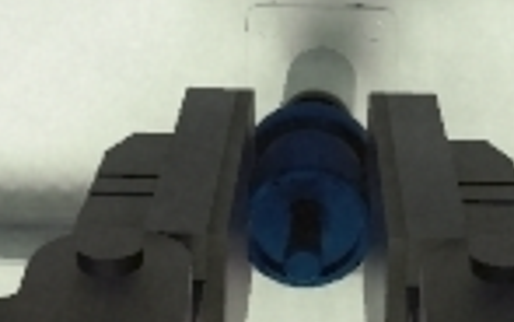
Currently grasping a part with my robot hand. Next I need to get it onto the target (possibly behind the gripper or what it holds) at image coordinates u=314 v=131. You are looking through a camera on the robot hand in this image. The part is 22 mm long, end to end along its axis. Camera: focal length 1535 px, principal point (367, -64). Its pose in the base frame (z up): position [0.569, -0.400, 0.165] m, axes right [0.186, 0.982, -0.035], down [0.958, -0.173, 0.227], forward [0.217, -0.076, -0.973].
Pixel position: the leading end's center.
(310, 159)
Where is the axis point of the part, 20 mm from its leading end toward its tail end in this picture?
(306, 252)
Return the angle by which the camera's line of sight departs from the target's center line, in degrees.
21 degrees
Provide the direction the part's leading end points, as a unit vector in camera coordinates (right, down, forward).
[-0.02, -0.30, 0.95]
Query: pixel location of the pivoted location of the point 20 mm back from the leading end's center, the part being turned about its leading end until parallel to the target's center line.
(295, 238)
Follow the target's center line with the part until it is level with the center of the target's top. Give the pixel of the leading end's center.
(311, 154)
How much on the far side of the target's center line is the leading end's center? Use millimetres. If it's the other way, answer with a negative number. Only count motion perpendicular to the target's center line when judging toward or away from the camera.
3
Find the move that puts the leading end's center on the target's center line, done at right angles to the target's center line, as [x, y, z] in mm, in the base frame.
[-2.5, 0.8, 0.0]
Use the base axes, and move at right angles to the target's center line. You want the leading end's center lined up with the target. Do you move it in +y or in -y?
+y
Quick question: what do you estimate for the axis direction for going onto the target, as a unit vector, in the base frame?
[0.00, 0.00, -1.00]
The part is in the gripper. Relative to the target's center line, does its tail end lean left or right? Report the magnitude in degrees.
Right, 4 degrees
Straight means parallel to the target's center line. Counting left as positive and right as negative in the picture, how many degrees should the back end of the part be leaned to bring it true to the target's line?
4°
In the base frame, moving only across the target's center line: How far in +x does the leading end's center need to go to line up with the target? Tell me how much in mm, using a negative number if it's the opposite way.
-3
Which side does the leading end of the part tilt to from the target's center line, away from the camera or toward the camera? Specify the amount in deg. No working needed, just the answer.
Toward, 4 degrees
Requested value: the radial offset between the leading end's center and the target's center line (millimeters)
3 mm
